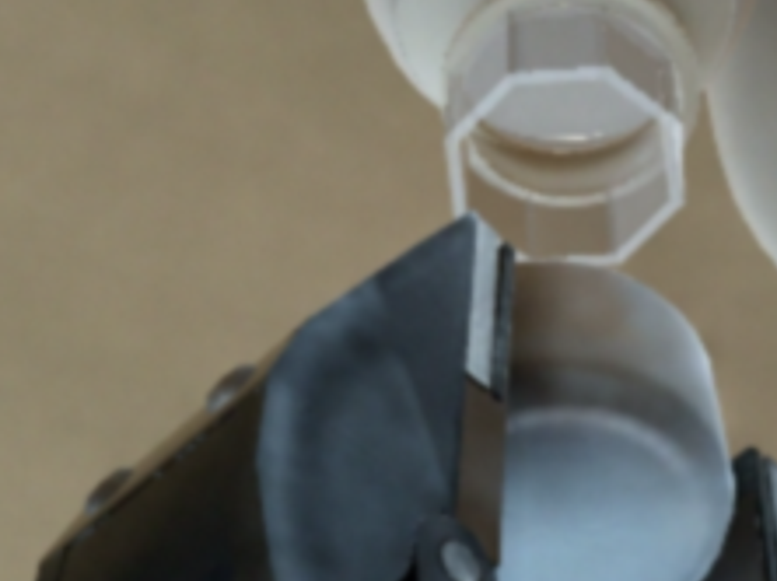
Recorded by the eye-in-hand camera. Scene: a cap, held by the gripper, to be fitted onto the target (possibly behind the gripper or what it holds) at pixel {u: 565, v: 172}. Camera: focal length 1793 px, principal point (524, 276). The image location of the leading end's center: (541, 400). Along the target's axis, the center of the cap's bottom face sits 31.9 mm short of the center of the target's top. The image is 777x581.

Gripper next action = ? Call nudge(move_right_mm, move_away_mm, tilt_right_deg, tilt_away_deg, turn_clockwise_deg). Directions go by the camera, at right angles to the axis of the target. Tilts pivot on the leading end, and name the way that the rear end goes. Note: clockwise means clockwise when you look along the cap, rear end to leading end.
nudge(3.4, -5.4, -3, 2, 0)
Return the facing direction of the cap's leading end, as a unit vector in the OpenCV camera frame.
[-0.06, -0.55, 0.83]
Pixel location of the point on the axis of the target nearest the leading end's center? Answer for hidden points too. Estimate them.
(576, 353)
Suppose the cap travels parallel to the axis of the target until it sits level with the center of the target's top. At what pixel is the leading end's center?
(535, 215)
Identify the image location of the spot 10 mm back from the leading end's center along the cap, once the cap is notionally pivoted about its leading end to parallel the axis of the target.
(543, 470)
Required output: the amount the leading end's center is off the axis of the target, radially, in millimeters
6.4
